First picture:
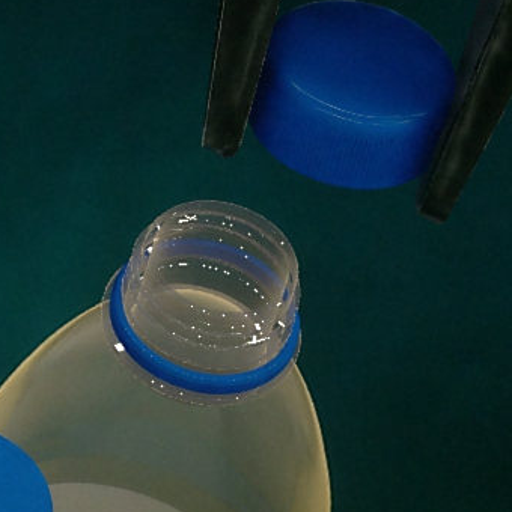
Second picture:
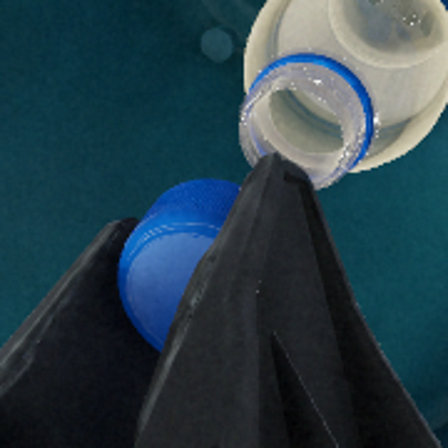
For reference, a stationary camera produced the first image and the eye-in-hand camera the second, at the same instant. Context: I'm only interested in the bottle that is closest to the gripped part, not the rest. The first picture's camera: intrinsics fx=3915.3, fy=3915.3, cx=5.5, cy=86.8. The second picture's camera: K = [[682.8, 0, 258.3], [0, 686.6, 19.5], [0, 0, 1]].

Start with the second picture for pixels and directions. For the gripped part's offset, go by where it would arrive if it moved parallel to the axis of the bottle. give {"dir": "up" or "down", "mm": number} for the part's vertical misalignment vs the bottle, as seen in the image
{"dir": "down", "mm": 13}
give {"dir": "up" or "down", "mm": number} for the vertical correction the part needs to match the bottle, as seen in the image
{"dir": "up", "mm": 13}
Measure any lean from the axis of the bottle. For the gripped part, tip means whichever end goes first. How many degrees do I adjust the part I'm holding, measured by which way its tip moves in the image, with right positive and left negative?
3°
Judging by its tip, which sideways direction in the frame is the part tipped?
Left
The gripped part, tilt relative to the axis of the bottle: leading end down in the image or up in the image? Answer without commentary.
up
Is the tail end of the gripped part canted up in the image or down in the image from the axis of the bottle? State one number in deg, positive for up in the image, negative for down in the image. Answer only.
-3
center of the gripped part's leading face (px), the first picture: (343, 121)
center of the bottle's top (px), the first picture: (221, 258)
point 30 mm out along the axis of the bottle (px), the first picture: (263, 126)
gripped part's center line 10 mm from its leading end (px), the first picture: (357, 72)
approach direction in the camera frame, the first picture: [-0.17, 0.69, 0.70]
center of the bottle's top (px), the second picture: (293, 138)
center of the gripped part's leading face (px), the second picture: (220, 255)
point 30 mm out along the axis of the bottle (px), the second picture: (248, 199)
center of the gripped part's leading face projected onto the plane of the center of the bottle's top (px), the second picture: (265, 190)
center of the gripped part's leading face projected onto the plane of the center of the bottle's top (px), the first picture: (302, 242)
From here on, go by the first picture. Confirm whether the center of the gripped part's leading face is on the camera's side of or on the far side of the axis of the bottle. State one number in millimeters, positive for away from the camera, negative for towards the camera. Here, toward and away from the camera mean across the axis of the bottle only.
9
